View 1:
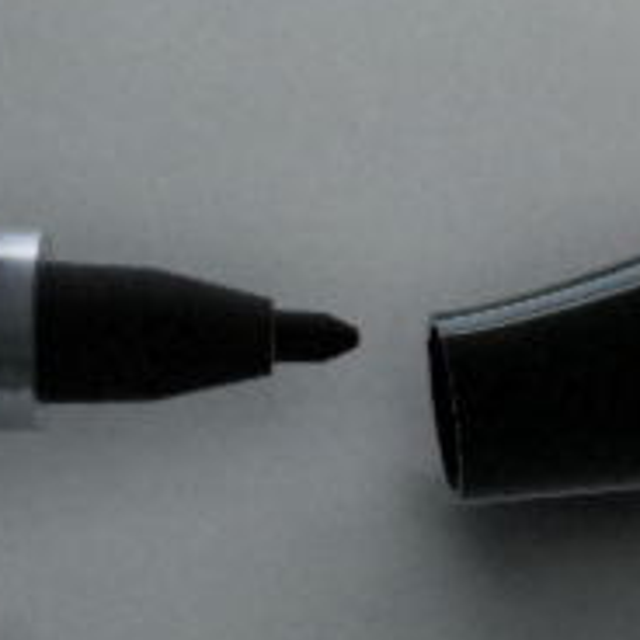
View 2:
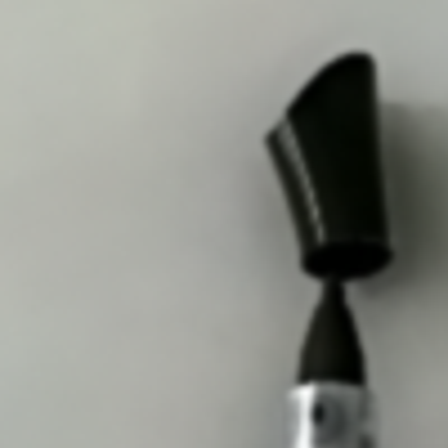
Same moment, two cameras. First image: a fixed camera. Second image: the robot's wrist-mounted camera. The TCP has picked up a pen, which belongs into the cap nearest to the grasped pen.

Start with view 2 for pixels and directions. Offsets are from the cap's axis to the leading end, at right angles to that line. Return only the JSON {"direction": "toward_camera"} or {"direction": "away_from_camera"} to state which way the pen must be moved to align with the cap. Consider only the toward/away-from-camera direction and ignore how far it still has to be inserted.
{"direction": "away_from_camera"}

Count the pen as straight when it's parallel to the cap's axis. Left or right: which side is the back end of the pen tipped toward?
Left

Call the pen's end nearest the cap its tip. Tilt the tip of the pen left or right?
Left

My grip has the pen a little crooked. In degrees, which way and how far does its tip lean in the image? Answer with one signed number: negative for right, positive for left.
-7°

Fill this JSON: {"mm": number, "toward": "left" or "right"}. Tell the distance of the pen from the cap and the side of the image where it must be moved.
{"mm": 2.7, "toward": "right"}

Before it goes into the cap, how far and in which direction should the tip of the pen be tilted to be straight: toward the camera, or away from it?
5° toward the camera

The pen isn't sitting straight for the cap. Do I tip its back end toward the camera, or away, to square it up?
Away
